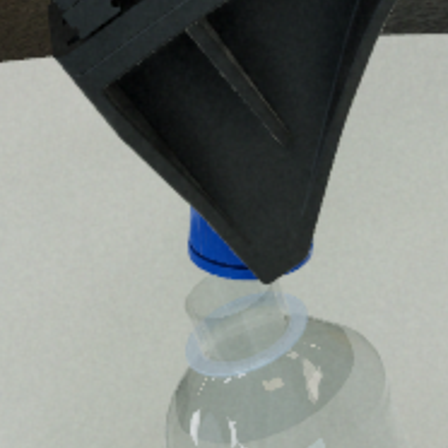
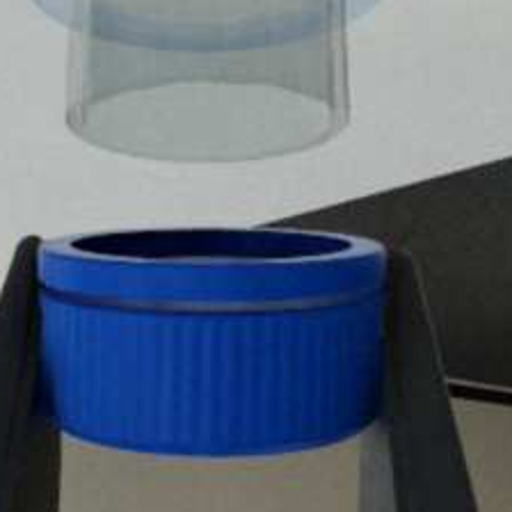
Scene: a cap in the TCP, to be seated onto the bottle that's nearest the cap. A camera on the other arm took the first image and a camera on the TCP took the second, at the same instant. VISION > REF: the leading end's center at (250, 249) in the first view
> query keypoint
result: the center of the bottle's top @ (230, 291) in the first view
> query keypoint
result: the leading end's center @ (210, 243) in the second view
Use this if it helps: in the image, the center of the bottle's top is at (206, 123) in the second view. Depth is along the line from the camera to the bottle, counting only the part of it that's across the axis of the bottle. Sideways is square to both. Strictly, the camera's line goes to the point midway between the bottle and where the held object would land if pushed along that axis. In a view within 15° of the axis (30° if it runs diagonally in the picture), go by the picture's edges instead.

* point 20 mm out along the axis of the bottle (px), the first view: (206, 223)
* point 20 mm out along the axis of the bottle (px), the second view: (207, 361)
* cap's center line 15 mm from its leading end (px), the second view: (210, 413)
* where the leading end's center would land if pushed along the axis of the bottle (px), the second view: (210, 149)
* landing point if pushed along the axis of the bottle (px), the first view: (260, 278)
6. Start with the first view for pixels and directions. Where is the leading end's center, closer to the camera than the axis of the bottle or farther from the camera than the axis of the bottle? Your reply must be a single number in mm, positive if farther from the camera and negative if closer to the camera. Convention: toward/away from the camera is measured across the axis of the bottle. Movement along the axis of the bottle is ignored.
0.2
